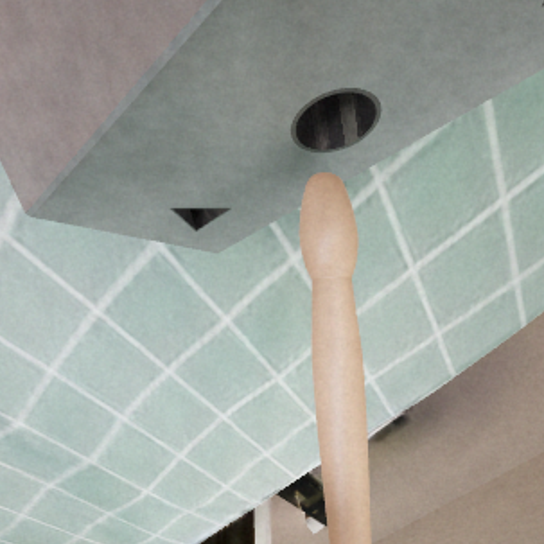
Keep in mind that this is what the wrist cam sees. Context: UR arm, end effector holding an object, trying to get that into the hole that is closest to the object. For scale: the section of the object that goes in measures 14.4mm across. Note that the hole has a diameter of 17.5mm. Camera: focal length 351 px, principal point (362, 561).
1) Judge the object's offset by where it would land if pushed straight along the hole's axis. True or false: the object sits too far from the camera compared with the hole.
True
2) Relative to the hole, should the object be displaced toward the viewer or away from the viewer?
Toward the viewer
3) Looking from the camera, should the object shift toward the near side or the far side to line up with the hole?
Near side
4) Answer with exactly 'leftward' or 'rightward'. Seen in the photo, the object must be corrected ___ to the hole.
rightward
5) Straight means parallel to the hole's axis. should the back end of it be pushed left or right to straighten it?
right
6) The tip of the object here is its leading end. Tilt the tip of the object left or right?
Left
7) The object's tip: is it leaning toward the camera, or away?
toward
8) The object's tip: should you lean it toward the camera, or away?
away
